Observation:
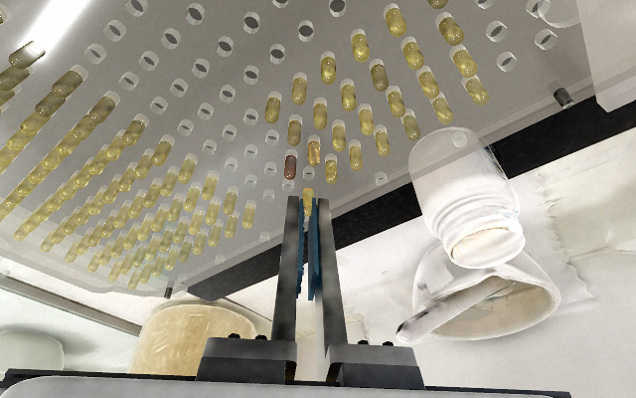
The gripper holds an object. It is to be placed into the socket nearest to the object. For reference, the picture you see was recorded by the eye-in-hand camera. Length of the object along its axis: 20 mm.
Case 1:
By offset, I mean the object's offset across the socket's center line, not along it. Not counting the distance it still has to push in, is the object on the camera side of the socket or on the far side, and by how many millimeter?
On the far side, 5 mm.
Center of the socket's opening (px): [308, 176]
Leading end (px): [308, 189]
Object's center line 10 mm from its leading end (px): [308, 201]
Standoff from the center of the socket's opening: 5 mm
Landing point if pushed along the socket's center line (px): [308, 183]
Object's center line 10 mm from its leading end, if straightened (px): [307, 201]
